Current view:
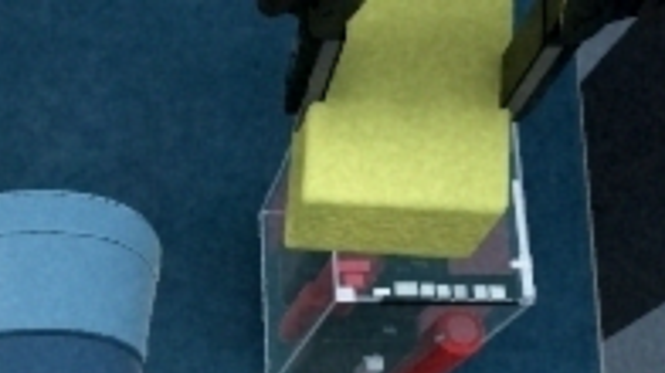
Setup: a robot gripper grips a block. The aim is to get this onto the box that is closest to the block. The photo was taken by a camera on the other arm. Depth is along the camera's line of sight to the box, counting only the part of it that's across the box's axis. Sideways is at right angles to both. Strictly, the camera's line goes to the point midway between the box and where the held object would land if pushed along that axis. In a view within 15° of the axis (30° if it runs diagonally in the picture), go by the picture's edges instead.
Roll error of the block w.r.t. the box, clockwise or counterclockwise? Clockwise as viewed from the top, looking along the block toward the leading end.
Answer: Clockwise
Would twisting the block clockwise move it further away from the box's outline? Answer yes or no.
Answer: Yes
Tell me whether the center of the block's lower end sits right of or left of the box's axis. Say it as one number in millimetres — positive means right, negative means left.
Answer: -25
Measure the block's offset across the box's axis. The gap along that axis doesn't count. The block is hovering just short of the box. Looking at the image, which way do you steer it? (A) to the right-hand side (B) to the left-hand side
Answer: A
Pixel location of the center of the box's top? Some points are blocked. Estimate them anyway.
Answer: (427, 186)
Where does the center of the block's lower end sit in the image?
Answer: (380, 147)
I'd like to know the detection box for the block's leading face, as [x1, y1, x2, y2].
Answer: [282, 43, 474, 261]
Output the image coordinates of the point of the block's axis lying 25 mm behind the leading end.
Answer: (409, 87)
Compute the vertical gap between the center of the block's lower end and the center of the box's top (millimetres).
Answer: 4 mm
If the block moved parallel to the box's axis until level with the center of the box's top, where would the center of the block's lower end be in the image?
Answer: (374, 156)
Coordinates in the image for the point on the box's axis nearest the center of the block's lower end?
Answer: (434, 178)
